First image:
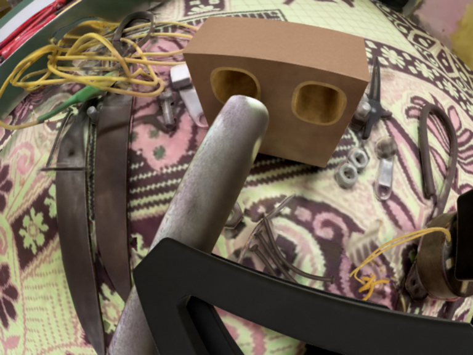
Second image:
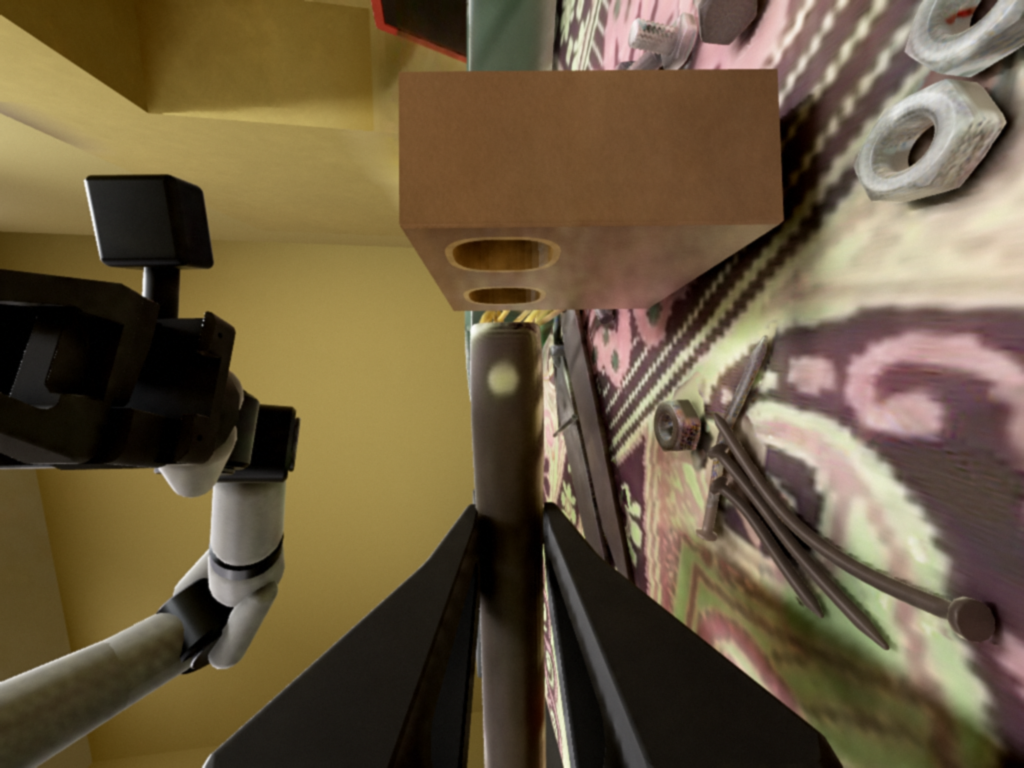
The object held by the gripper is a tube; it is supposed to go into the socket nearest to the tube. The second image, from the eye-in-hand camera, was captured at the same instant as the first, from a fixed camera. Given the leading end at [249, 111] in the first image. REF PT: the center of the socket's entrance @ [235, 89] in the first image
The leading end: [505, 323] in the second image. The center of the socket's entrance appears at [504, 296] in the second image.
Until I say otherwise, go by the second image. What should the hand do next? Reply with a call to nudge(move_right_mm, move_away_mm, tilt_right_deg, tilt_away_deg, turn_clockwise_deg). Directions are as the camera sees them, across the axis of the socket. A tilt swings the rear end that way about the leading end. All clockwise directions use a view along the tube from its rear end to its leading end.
nudge(-0.1, 8.1, -1, -7, 0)
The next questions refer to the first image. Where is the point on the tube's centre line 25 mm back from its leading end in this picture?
[219, 171]
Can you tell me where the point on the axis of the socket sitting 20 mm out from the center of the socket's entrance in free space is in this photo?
[218, 131]
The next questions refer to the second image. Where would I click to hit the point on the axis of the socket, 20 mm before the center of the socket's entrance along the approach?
[505, 366]
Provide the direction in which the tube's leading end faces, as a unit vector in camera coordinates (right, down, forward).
[-0.02, -1.00, -0.08]
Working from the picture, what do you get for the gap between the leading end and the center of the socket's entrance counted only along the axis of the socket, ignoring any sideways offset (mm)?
9.3 mm
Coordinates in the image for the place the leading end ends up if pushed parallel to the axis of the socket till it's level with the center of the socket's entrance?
[504, 288]
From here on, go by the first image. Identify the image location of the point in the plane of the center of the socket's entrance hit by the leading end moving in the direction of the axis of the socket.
[255, 93]
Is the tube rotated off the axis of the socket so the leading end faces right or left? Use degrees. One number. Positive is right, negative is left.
6
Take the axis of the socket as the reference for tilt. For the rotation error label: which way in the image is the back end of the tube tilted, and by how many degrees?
Left, 6°
